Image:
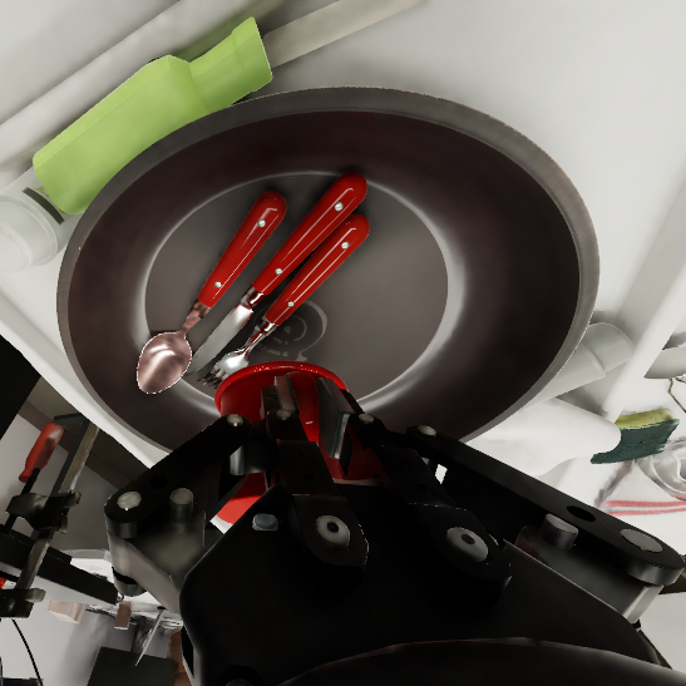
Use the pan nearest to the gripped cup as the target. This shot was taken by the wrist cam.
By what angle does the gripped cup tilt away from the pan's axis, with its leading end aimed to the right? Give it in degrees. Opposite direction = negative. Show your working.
Leading end at (279, 398)
10 mm back along its center line: (280, 410)
If it were straight, that would be at (279, 409)
The difference has a component of 0.2 px to the right
At about 1.47 px/mm, that's 0.2 / 1.47 = 0.1 mm
Its tail end leans asin(0.1 / 10) = 1° that way, so its leading end points to the left
So: -1
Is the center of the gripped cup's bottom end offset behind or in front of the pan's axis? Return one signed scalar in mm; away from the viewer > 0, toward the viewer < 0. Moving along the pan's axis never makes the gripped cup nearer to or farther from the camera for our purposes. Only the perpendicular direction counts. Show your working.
Leading end at (279, 398), pan at (286, 380)
Gap along the axis ≈ 5.4 mm
Pushed straight in, it lands at (279, 392)
Its miss has a component of 12.1 px away from the viewer
Scale that way ≈ 0.91 px/mm
Offset = 12.1 / 0.91 = 13.3 mm
So: 13.3
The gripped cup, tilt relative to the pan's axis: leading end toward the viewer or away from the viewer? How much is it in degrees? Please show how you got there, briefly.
Leading end at (279, 398)
10 mm back along its center line: (280, 410)
If it were straight, that would be at (279, 409)
The difference has a component of 0.9 px away from the viewer
At about 0.86 px/mm, that's 0.9 / 0.86 = 1.0 mm
Its tail end leans asin(1.0 / 10) = 6° that way, so its leading end points toward the viewer
So: toward, 6°
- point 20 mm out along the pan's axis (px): (287, 403)
